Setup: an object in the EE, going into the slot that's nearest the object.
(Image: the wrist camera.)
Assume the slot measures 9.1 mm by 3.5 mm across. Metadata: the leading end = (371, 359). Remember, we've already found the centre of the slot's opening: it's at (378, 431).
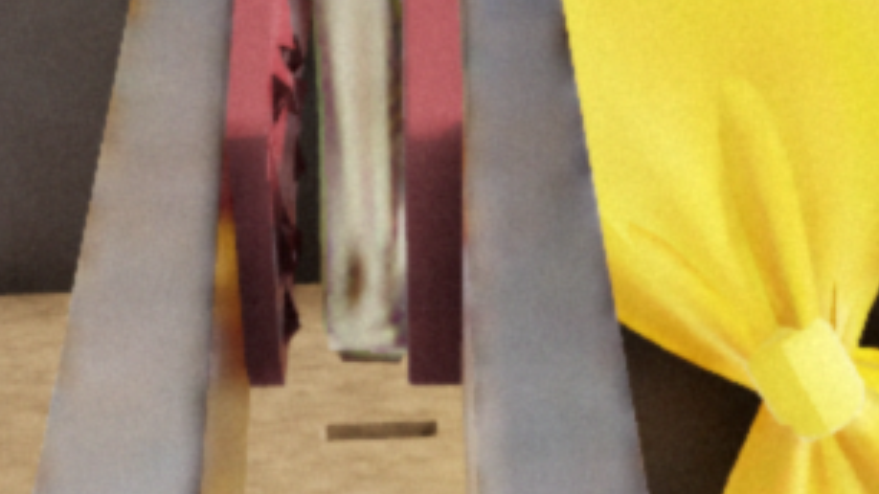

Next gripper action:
Swing the object's rear end 18° away from the camera, pivoting on its leading end. Turn it 6° counterclockwise, as seen from its rear end. Move the object 1.5 mm away from the camera. Then push it straight in.
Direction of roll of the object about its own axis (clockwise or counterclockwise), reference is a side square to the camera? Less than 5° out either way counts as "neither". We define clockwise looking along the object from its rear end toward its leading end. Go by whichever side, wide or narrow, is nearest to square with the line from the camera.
clockwise
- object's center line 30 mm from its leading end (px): (359, 15)
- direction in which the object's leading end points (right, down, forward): [0.01, 0.89, 0.45]
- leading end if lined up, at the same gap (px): (375, 352)
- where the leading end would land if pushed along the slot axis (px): (375, 438)
